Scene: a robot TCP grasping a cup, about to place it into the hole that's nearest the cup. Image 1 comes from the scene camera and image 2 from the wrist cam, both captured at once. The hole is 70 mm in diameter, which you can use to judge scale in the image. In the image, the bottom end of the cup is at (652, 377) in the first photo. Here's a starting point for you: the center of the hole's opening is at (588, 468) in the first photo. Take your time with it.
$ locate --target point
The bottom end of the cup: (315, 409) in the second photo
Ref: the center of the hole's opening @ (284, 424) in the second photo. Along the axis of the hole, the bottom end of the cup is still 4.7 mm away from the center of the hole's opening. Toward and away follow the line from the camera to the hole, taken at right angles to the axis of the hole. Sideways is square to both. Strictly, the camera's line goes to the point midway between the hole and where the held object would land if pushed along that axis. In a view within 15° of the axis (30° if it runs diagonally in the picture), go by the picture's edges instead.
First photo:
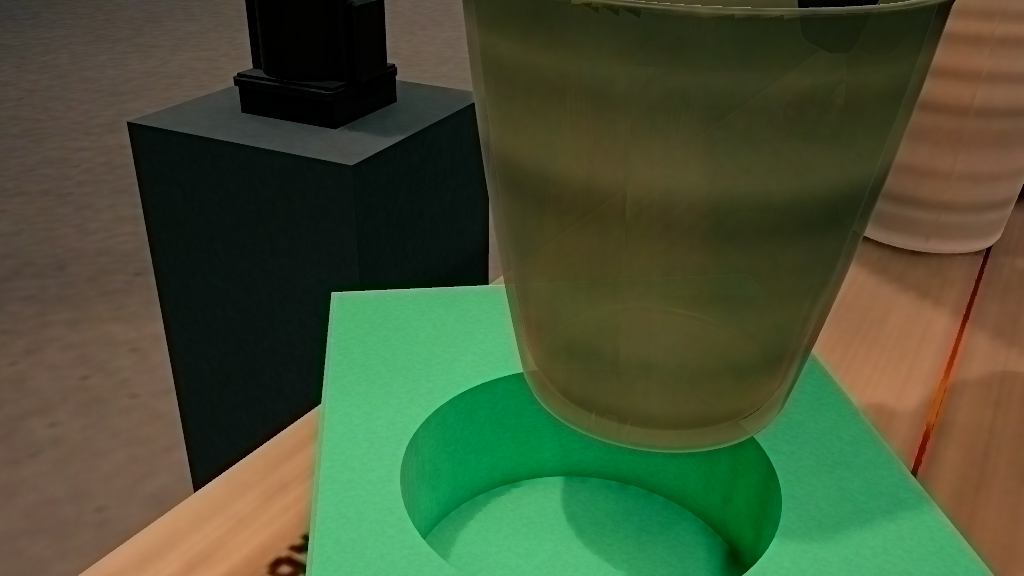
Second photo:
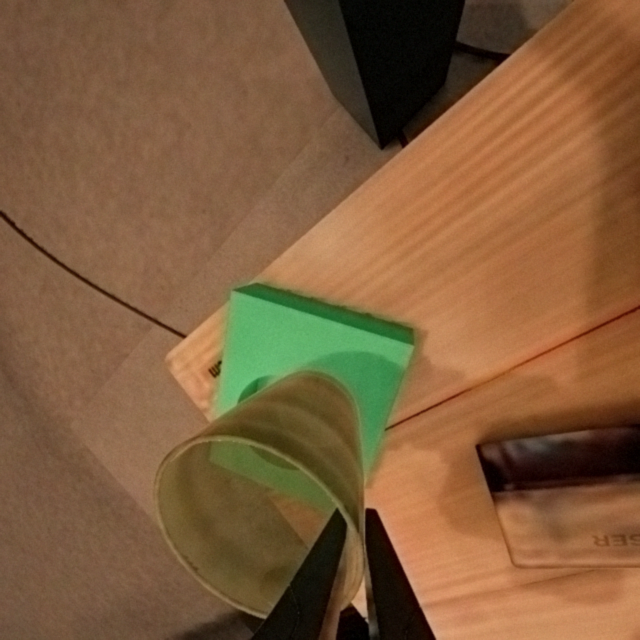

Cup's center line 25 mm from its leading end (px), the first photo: (664, 269)
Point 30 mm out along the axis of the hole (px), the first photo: (598, 329)
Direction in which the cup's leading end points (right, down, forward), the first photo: [-0.02, 0.89, 0.46]
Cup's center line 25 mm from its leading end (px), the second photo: (301, 435)
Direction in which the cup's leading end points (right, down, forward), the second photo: [0.27, -0.26, 0.93]
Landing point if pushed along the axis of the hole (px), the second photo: (317, 405)
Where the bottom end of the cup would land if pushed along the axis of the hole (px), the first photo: (650, 396)

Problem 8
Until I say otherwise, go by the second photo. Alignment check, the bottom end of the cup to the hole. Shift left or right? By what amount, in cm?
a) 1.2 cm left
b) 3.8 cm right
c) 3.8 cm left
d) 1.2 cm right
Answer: a

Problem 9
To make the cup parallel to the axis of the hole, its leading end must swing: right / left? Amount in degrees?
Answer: 0°

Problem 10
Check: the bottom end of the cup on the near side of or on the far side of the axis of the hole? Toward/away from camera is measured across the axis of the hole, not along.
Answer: Near side
